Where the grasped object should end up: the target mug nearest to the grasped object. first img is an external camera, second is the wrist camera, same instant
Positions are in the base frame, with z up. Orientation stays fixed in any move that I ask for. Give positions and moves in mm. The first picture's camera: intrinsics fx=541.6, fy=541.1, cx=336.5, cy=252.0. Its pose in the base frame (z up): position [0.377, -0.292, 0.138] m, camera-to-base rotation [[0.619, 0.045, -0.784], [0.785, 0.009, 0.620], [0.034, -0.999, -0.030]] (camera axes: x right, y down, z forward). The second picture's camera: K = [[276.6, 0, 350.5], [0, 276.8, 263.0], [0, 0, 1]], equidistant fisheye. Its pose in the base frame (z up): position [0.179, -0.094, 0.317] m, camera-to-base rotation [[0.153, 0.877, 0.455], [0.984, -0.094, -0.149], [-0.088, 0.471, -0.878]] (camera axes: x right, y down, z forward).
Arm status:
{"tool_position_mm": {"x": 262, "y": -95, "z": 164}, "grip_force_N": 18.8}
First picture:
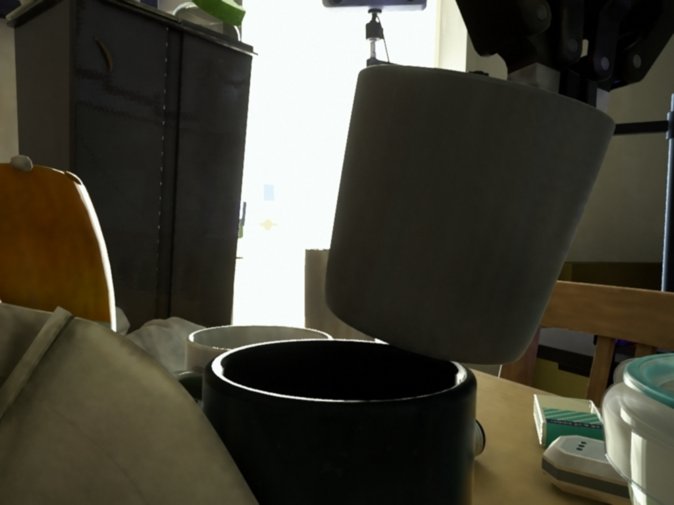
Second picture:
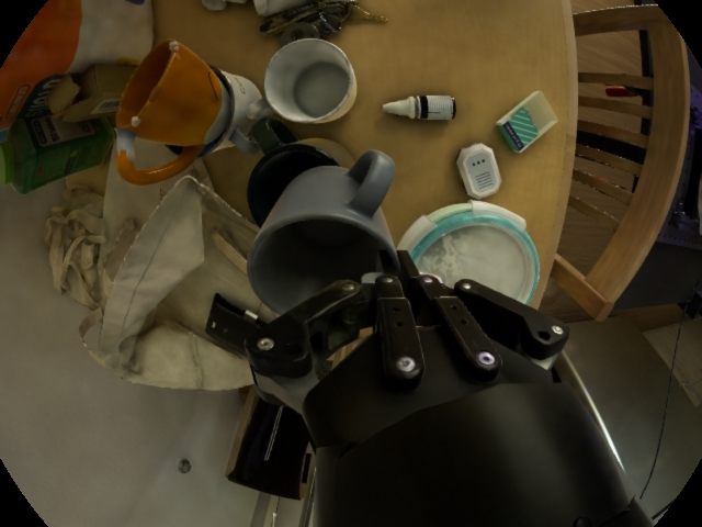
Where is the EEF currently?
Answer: {"x": 262, "y": -95, "z": 164}
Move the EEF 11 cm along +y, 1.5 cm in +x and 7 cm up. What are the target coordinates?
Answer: {"x": 277, "y": 15, "z": 234}
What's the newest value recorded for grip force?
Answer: 18.8 N
